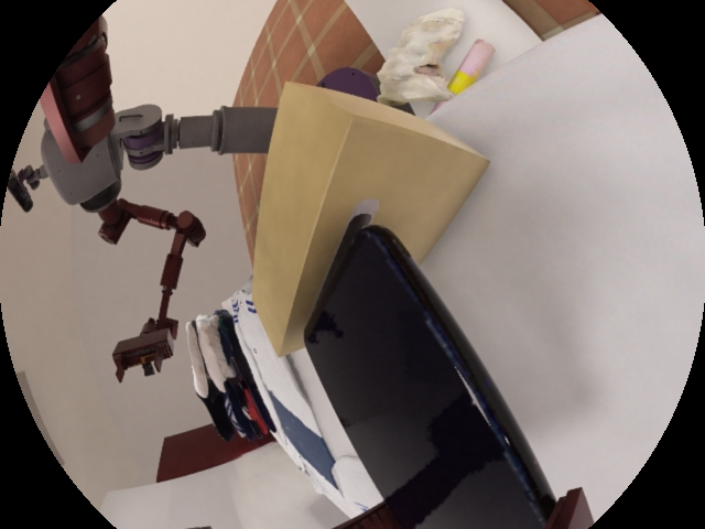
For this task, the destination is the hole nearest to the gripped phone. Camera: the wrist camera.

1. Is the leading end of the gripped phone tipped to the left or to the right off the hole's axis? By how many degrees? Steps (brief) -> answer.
Leading end at (329, 289)
50 mm back along its center line: (394, 414)
If it were straight, that would be at (408, 405)
The difference has a component of 16.9 px to the left
At about 3.13 px/mm, that's 16.9 / 3.13 = 5.4 mm
Its rear end leans asin(5.4 / 50) = 6° that way, so its leading end points to the right
Answer: right, 6°

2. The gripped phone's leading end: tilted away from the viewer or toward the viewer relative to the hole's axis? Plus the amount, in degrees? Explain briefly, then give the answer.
If it were straight, the gripped phone would be seen about 65° from end-on
It's seen about 63° from end-on
Its rear end leans 65 - 63 = 2° toward the viewer, so its leading end points away from the viewer
Answer: away, 2°

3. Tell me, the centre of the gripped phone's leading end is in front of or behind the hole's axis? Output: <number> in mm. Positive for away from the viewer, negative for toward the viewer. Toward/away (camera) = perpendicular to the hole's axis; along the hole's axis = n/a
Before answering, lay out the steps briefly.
Leading end at (329, 289), hole at (329, 289)
Gap along the axis ≈ 2.9 mm
Pushed straight in, it lands at (325, 283)
Its miss has a component of 6.8 px toward the viewer
Scale that way ≈ 1.13 px/mm
Offset = 6.8 / 1.13 = 6.0 mm
Answer: -6.0

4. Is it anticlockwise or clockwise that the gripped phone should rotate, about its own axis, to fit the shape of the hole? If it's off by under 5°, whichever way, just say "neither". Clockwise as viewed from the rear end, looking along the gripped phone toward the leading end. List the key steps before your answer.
Across its leading end, its midline runs from (321, 290) to (337, 288)
Matched to the hole, that would run from (321, 291) to (337, 288)
So it's rolled about 2° clockwise
Answer: neither
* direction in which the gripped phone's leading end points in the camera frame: [-0.44, -0.76, 0.49]
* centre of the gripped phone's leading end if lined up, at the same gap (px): (333, 294)
